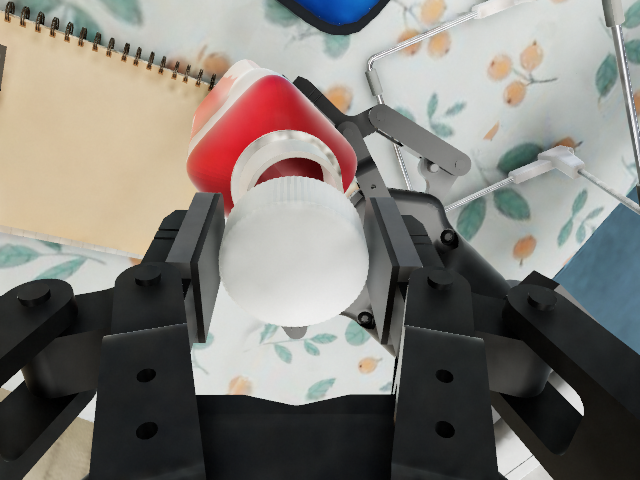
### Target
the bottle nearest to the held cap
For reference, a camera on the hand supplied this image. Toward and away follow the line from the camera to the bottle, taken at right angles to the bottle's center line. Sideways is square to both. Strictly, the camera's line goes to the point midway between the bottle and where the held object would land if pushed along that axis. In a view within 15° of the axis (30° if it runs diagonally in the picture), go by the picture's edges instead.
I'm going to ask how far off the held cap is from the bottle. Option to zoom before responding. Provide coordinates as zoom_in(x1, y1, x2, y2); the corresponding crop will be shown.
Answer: zoom_in(160, 80, 420, 340)
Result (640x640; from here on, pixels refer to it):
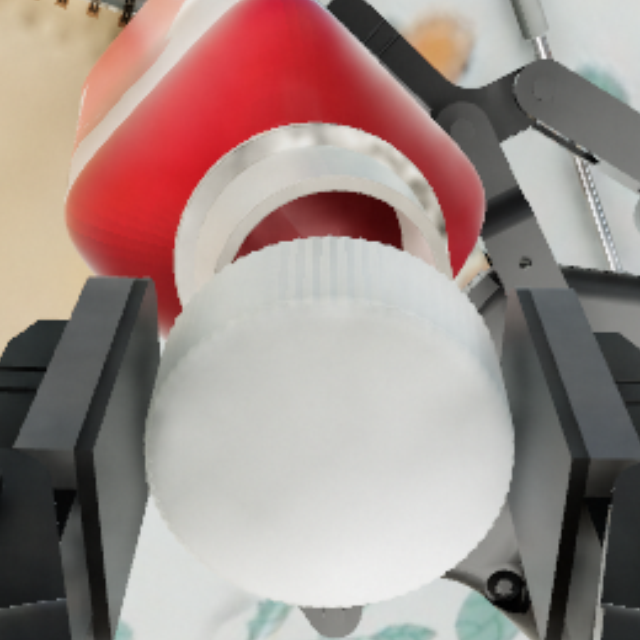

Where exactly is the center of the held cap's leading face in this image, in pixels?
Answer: [331, 392]

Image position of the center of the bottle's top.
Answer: [334, 298]

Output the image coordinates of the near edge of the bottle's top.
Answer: [278, 189]

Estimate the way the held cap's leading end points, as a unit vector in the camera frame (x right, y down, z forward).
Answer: [-0.04, -0.51, 0.86]

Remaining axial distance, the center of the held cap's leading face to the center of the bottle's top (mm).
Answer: 19.5 mm

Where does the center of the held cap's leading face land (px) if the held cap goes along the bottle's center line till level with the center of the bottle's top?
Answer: [304, 337]

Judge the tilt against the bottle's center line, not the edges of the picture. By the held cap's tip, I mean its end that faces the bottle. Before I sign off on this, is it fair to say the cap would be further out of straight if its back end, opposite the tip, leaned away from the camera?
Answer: Yes

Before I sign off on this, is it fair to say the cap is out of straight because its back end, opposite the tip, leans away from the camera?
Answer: Yes

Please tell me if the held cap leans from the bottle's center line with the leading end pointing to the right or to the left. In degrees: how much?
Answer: right, 13°

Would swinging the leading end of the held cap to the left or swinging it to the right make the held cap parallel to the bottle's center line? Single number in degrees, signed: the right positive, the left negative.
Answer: -13

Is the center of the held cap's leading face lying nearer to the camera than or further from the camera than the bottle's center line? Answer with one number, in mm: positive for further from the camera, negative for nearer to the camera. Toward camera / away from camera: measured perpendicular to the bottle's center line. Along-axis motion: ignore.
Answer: 2.9

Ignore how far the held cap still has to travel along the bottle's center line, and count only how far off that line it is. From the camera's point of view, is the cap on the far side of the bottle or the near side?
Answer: The far side
